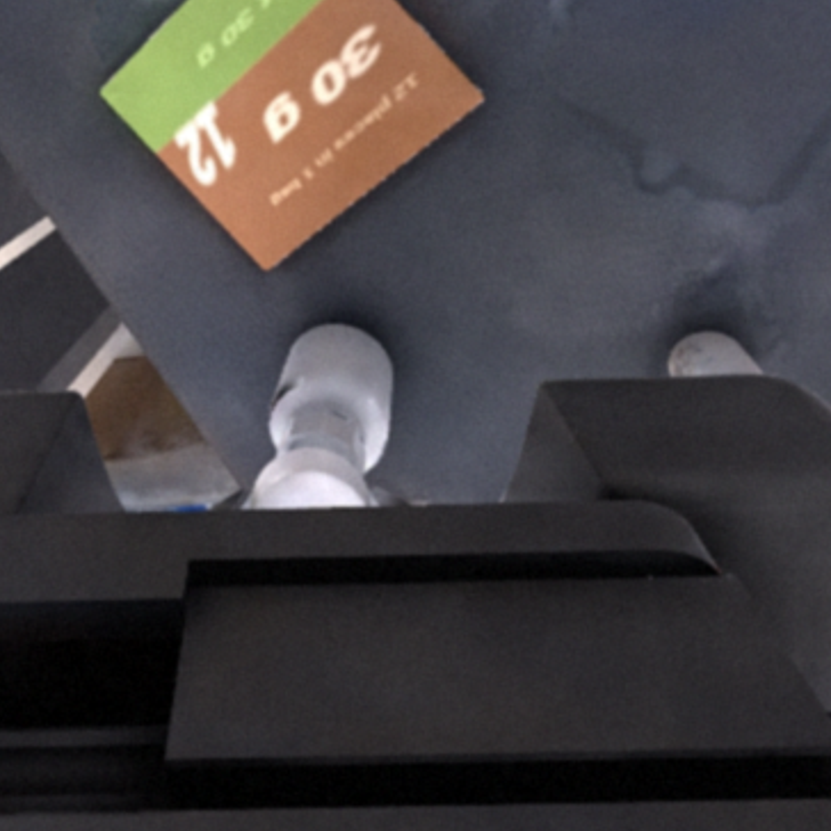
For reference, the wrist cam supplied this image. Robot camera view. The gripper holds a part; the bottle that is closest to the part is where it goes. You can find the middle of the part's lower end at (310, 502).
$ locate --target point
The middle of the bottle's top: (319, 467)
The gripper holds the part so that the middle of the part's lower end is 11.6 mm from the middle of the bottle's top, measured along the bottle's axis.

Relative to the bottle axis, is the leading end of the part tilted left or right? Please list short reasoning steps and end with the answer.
Leading end at (310, 502)
10 mm back along its center line: (311, 530)
If it were straight, that would be at (303, 539)
The difference has a component of 6.0 px right
At about 4.76 px/mm, that's 6.0 / 4.76 = 1.3 mm
Its back end leans asin(1.3 / 10) = 7° that way, so its leading end points left
=> left
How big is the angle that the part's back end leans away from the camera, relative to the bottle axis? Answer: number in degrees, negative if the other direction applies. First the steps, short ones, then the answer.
If it were straight, the part would be seen about 45° from end-on
It's seen about 31° from end-on
Its back end leans 45 - 31 = 14° toward the camera, so its leading end points away from the camera
=> -14
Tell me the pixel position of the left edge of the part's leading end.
(252, 491)
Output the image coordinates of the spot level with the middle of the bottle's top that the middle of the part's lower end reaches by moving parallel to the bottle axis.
(317, 465)
